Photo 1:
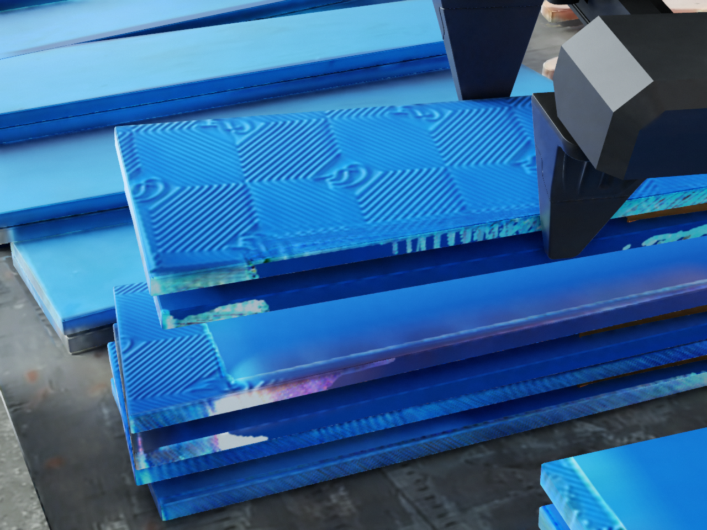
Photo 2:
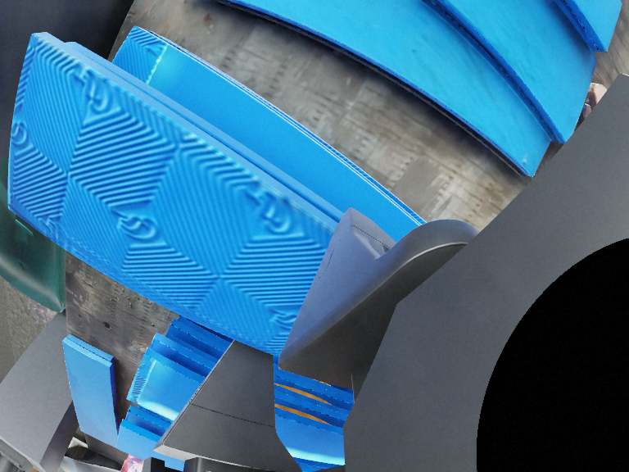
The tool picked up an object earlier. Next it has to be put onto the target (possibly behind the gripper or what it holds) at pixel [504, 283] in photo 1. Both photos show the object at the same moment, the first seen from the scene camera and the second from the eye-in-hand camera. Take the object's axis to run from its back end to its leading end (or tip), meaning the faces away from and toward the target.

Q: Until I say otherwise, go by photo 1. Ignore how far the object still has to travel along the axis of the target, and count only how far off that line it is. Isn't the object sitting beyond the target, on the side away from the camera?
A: No
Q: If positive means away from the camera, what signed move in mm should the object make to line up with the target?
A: +1 mm
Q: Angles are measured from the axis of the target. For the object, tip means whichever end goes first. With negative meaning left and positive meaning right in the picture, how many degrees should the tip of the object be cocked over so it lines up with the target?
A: 6°
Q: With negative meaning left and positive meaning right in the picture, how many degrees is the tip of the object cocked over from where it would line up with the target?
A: -6°
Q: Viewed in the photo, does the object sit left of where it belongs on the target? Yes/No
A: No
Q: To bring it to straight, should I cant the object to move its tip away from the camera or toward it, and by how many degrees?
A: Tip toward the camera, 7°
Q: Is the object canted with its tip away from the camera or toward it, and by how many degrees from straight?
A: Tip away from the camera, 7°
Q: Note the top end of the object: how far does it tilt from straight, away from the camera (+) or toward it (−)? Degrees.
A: -7°
